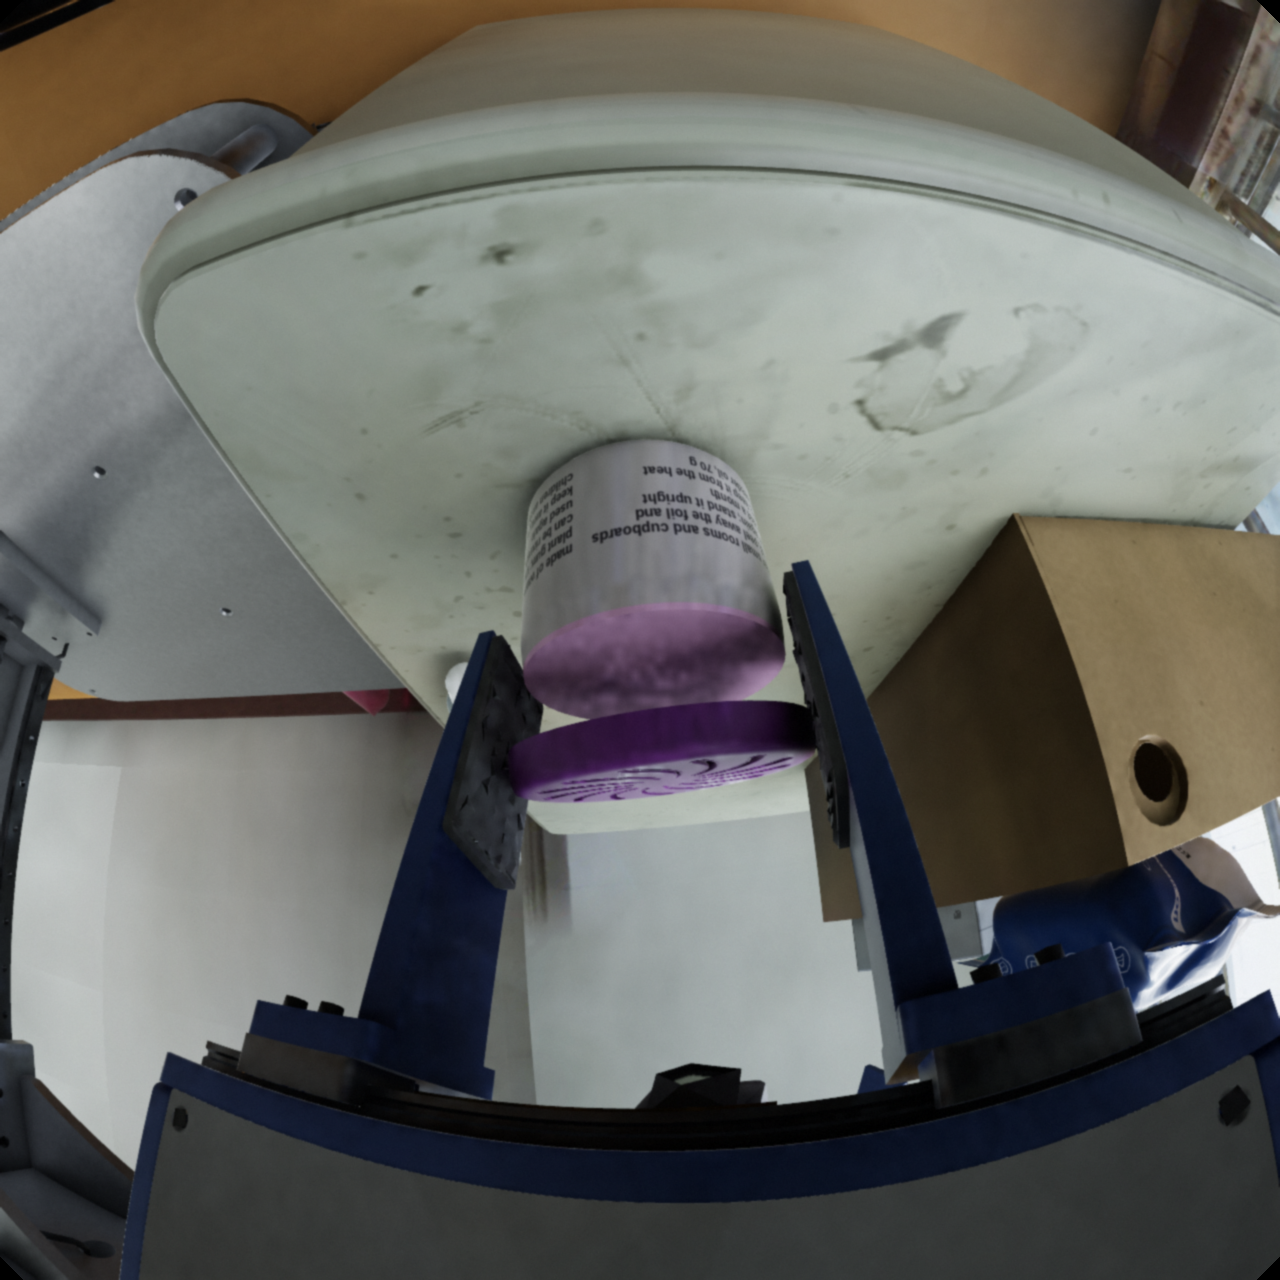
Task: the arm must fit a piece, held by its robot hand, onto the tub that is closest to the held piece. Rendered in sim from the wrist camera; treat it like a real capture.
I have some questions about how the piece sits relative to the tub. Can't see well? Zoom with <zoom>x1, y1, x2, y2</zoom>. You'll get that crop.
<zoom>360, 380, 910, 930</zoom>
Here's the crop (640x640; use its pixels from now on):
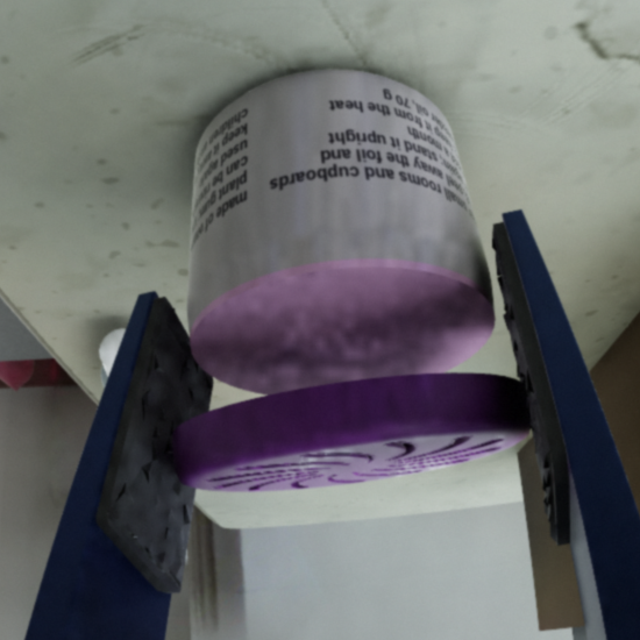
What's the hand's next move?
Tilt the piece's rear end 2° left and 8° toward the camera, pivoting on its leading end. Then push it straight on.
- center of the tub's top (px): (344, 345)
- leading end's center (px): (349, 422)
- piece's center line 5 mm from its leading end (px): (353, 449)
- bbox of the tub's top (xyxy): [193, 268, 495, 397]
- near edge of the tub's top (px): (336, 268)
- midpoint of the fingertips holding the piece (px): (339, 308)
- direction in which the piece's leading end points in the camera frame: [-0.13, -0.93, 0.34]
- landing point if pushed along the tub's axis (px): (342, 344)
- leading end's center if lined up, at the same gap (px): (351, 422)
